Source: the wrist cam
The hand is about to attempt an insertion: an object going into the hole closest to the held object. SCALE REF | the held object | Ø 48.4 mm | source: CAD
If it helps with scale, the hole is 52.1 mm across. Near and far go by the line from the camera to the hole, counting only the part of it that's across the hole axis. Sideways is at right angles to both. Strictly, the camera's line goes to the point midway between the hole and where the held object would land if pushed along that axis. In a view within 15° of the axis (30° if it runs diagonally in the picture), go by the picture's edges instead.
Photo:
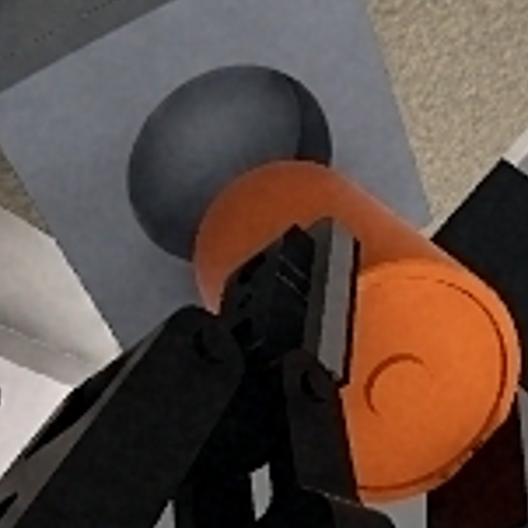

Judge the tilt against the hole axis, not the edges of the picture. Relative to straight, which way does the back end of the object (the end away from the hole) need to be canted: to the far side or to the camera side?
Far side

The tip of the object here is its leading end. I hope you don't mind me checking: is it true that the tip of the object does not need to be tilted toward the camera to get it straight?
No

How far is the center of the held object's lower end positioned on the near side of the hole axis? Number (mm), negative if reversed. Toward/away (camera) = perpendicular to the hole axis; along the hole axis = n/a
-26

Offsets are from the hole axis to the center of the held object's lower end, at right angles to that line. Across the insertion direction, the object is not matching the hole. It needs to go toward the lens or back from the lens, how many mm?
Toward the lens, 26 mm.

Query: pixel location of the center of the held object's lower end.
[287, 253]

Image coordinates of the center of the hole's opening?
[233, 168]

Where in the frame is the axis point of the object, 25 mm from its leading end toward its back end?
[315, 285]

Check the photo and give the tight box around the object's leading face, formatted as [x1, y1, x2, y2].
[193, 159, 377, 341]

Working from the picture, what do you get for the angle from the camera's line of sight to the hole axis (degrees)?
31.3 deg

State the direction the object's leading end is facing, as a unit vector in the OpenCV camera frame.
[-0.28, -0.36, 0.89]

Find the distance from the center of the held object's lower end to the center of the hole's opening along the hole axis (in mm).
6 mm

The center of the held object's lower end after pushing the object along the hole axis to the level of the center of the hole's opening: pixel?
[278, 242]

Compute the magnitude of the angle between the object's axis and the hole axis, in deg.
14.2 deg
